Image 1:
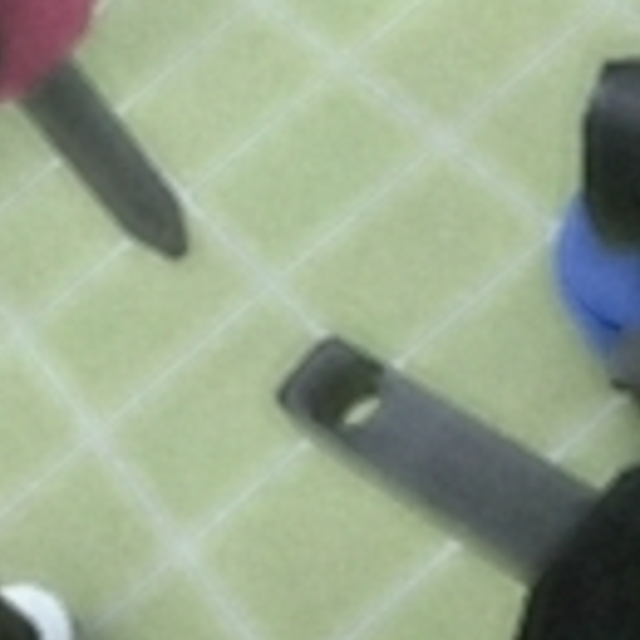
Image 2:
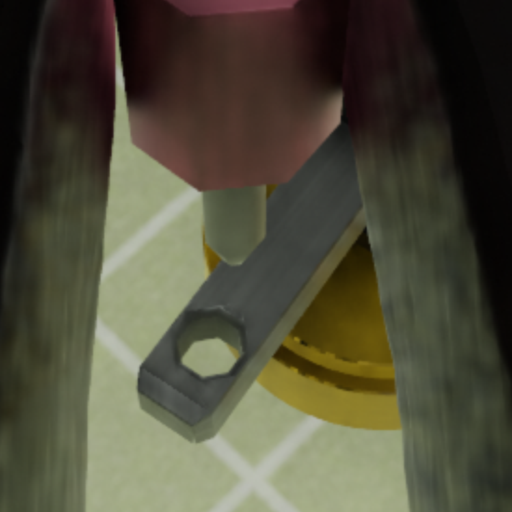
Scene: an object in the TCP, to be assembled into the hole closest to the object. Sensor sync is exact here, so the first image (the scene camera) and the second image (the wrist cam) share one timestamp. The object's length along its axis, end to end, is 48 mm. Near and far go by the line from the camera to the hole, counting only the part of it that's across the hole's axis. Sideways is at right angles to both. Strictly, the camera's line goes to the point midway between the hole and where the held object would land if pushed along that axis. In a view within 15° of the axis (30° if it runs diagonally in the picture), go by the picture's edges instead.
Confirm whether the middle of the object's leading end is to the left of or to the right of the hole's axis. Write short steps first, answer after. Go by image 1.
Bottom at (180, 252), hole at (347, 392)
Gap along the axis ≈ 26.6 mm
Pushed straight in, it lands at (310, 420)
Its miss has a component of 45.8 px to the left
Scale that way ≈ 10.68 px/mm
Offset = 45.8 / 10.68 = 4.3 mm
Answer: left
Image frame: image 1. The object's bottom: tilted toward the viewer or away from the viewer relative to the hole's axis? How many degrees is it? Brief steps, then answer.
If it were straight, the object would be seen about 48° from end-on
It's seen about 48° from end-on
Its tail end leans 48 - 48 = 0°
Answer: 0 degrees
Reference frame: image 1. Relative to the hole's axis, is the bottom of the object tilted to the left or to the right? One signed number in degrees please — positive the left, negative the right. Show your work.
Bottom at (180, 252)
20 mm back along its center line: (50, 88)
If it were straight, that would be at (53, 88)
The difference has a component of 2.4 px to the left
At about 13.94 px/mm, that's 2.4 / 13.94 = 0.2 mm
Its tail end leans asin(0.2 / 20) = 1° that way, so its bottom points to the right
Answer: -1
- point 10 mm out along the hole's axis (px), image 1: (304, 334)
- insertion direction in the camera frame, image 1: [0.38, 0.56, 0.74]
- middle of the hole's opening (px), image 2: (209, 343)
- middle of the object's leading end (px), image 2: (234, 255)
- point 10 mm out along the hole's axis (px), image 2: (207, 301)
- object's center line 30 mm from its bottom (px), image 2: (231, 68)
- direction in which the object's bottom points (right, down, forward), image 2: [0.02, 0.54, 0.84]
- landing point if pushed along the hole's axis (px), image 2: (236, 374)
